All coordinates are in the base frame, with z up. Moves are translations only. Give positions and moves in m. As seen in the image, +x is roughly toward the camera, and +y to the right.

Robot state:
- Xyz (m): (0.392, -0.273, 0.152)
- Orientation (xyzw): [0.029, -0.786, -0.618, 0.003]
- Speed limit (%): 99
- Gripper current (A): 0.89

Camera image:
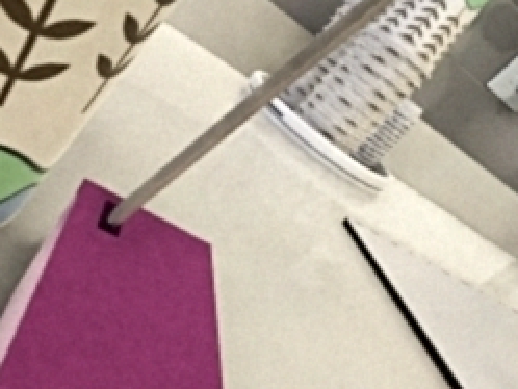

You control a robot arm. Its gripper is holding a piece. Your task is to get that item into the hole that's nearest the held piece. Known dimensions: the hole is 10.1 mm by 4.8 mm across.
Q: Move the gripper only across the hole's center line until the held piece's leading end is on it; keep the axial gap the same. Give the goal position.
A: (0.389, -0.273, 0.152)
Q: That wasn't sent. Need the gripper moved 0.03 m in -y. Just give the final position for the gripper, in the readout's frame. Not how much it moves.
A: (0.392, -0.303, 0.152)
